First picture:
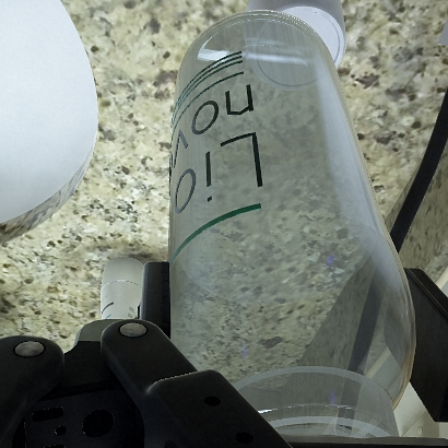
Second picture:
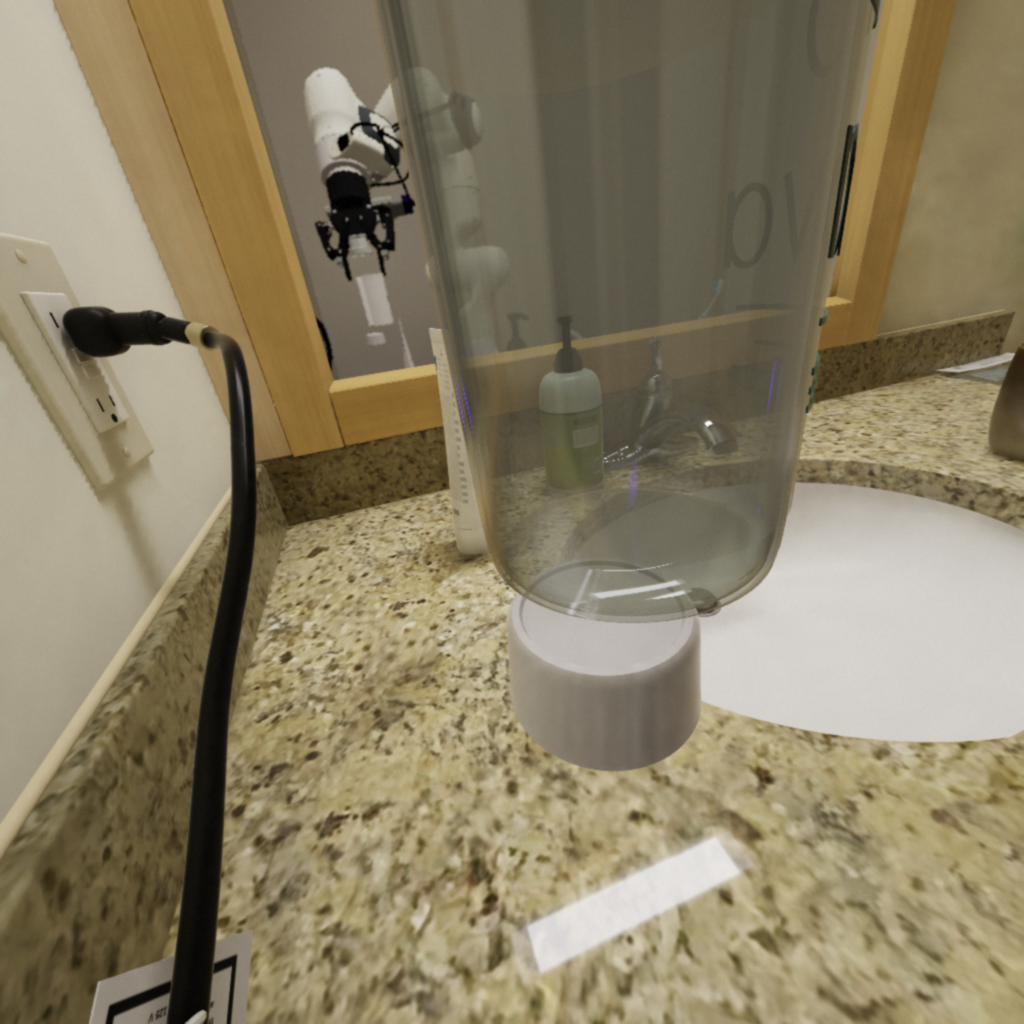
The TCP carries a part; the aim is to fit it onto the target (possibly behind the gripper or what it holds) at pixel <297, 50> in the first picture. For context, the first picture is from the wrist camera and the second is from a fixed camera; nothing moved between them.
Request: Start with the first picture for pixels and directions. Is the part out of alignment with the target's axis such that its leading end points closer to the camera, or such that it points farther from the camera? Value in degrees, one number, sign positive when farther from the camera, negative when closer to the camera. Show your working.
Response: If it were straight, the part would be seen about 31° from end-on
It's seen about 33° from end-on
Its tail end leans 33 - 31 = 2° farther from the camera, so its leading end points closer to the camera
=> -2
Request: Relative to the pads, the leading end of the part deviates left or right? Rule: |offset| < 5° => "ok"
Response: ok
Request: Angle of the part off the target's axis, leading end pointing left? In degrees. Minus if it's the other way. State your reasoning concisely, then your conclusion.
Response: Leading end at (254, 80)
50 mm back along its center line: (265, 171)
If it were straight, that would be at (263, 169)
The difference has a component of 1.7 px right
At about 3.32 px/mm, that's 1.7 / 3.32 = 0.5 mm
Its tail end leans asin(0.5 / 50) = 1° that way, so its leading end points left
=> +1
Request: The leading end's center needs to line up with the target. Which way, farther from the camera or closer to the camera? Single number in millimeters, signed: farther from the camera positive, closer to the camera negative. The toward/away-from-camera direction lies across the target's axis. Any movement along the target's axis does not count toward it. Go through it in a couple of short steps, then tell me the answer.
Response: The first picture: leading end at (254, 80), target at (297, 50)
The second picture: leading end at (622, 539), target at (598, 606)
Let g be the gap along the axis, d the offset away from the first picture's camera, and s the offset to the right in the first picture
s ≈ -16.7 mm
In the first picture it looks 5.9 mm out along the axis: 0.5 g + 0.87 d + 0.06 s = 5.9
In the second picture it looks 13.6 mm out along the axis: 0.77 g + 0.39 d - 0.51 s = 13.6
Solving: g = 3.6 mm, d = 5.8 mm
=> -5.8
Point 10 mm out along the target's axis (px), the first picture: (301, 65)
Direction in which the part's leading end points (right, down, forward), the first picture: [0.00, -0.74, 0.67]
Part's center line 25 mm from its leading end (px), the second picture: (618, 421)
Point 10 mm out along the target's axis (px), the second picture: (597, 559)
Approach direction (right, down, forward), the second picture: [0.12, 0.88, 0.45]
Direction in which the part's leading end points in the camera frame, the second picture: [0.14, 0.89, 0.44]
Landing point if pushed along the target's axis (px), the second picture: (623, 554)
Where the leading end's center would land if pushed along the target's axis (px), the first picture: (253, 75)
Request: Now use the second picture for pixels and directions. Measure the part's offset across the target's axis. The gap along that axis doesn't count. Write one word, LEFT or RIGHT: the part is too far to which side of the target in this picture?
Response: RIGHT
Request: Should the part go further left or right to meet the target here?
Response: left
